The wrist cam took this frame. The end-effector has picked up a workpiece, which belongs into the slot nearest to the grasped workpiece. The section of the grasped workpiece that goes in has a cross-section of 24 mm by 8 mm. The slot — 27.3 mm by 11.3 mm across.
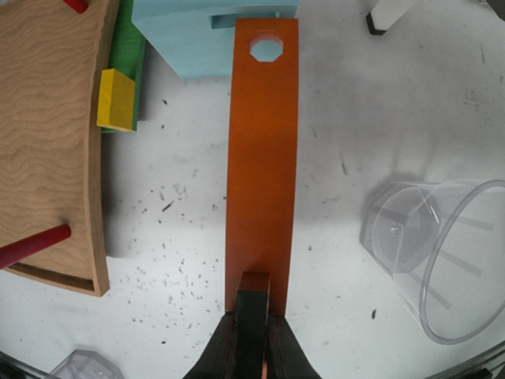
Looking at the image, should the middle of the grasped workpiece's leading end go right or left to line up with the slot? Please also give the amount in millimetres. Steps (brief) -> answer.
Leading end at [267, 22], slot at [244, 20]
Gap along the axis ≈ 1.8 mm
Pushed straight in, it lands at [267, 18]
Its miss has a component of 22.9 px right
Scale that way ≈ 2.53 px/mm
Offset = 22.9 / 2.53 = 9.1 mm
Answer: Left, 9.1 mm

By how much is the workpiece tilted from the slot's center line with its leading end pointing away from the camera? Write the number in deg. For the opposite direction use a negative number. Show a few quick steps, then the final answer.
If it were straight, the workpiece would be seen about 60° from end-on
It's seen about 59° from end-on
Its tail end leans 60 - 59 = 1° toward the camera, so its leading end points away from the camera
Answer: +1

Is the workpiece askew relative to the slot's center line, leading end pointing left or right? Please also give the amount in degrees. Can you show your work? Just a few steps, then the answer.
Leading end at [267, 22]
50 mm back along its center line: [263, 145]
If it were straight, that would be at [276, 145]
The difference has a component of 13.1 px left
At about 2.77 px/mm, that's 13.1 / 2.77 = 4.7 mm
Its tail end leans asin(4.7 / 50) = 5° that way, so its leading end points right
Answer: Right, 5 degrees

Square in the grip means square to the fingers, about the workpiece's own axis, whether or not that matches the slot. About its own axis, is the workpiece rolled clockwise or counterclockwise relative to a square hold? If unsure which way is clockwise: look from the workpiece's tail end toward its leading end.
Counterclockwise

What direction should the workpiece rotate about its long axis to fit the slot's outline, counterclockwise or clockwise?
Clockwise

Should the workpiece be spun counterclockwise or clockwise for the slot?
Clockwise

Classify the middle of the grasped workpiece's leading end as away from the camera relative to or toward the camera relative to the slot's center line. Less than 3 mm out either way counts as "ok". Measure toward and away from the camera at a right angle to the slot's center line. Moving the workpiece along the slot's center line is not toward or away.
ok

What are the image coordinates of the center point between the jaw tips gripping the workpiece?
[251, 325]

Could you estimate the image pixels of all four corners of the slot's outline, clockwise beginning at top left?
[207, 16], [279, 12], [277, 25], [211, 29]

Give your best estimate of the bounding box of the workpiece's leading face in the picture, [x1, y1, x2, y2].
[235, 17, 298, 27]

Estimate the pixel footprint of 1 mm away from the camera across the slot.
1.2

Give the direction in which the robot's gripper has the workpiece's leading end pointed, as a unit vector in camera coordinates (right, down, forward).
[0.04, -0.99, -0.09]

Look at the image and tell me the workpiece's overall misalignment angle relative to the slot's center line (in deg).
6 degrees
